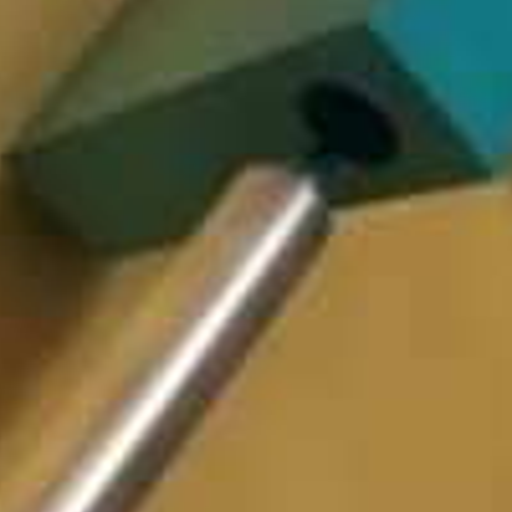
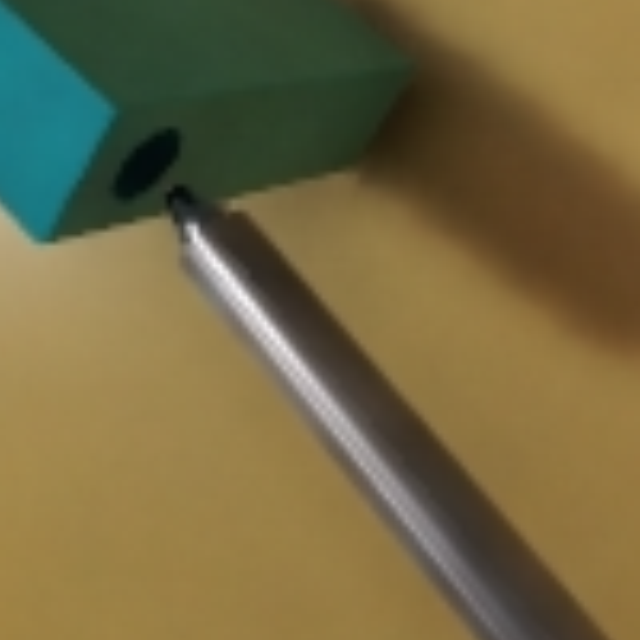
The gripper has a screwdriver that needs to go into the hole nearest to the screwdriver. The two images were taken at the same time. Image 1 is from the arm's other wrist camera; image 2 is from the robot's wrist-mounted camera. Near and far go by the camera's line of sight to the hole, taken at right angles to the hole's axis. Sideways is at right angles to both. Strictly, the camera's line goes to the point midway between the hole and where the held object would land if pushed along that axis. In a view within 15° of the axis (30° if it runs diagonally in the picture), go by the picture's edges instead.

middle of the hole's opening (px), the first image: (347, 125)
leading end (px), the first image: (324, 152)
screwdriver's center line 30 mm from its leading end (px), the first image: (135, 410)
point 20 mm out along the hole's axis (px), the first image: (227, 300)
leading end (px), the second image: (171, 188)
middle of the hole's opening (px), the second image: (147, 165)
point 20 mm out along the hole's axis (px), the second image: (290, 302)
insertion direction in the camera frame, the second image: [-0.67, -0.56, 0.49]
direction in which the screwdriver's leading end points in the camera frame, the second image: [-0.58, -0.61, 0.54]
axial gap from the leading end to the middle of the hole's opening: 0.003 m
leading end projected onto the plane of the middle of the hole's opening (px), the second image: (148, 166)
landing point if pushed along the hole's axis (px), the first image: (343, 124)
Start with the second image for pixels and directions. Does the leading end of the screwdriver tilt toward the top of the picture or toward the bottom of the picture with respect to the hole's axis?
up
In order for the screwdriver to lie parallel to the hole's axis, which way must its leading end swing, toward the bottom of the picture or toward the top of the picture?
down
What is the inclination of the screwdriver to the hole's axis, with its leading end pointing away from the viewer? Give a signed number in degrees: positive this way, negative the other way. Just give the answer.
3
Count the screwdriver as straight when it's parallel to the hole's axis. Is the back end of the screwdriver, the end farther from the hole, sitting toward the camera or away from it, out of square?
Toward the camera
